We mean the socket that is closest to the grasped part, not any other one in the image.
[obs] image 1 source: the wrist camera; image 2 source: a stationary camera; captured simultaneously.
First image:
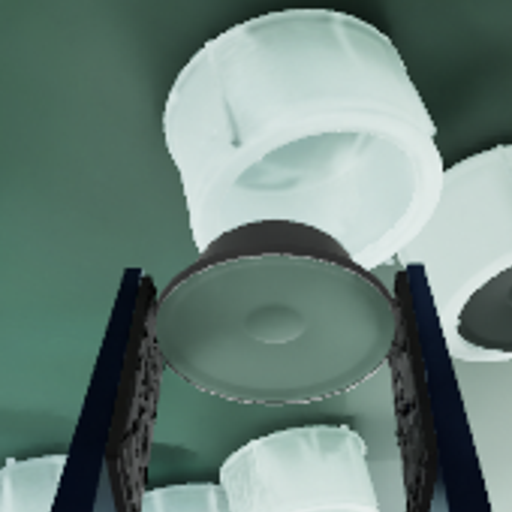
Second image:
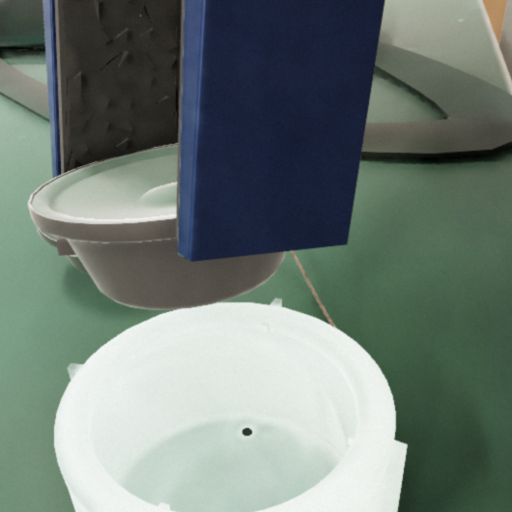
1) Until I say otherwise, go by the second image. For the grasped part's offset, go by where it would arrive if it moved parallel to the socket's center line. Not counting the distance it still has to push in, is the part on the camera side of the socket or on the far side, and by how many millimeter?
On the far side, 15 mm.
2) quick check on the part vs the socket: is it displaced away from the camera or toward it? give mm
away from the camera, 15 mm
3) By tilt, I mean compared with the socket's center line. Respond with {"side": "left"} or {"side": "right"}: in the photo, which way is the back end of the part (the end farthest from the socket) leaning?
{"side": "left"}
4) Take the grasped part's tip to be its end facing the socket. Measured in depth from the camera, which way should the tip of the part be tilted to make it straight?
Away from the camera
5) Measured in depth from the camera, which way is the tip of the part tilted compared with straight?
Toward the camera
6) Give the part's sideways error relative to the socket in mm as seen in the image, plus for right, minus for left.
-3 mm
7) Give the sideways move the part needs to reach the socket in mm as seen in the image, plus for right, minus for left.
+3 mm
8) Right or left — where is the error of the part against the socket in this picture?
Left
